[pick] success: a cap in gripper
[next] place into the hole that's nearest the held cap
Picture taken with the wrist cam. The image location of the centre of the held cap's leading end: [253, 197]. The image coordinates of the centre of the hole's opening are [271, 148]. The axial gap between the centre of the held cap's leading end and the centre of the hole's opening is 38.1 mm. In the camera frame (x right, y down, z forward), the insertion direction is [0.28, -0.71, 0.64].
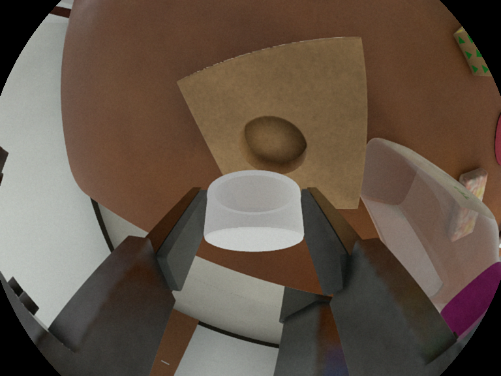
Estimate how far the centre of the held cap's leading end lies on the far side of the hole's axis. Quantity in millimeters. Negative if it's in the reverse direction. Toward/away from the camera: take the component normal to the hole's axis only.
0.1
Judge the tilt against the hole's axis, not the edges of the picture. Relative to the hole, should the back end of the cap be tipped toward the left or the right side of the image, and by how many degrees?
Toward the left side, 17.7 degrees
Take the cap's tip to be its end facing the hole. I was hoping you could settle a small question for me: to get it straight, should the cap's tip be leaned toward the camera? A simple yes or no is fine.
No
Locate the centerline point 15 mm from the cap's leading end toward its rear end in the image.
[253, 230]
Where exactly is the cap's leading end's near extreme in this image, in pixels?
[266, 170]
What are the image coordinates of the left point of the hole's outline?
[238, 136]
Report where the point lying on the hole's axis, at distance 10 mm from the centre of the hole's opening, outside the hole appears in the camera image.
[268, 158]
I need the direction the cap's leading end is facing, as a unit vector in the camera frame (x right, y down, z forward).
[0.01, -0.86, 0.50]
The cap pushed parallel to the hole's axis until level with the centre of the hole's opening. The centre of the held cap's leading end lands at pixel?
[271, 148]
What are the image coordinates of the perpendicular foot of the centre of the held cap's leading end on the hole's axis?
[254, 197]
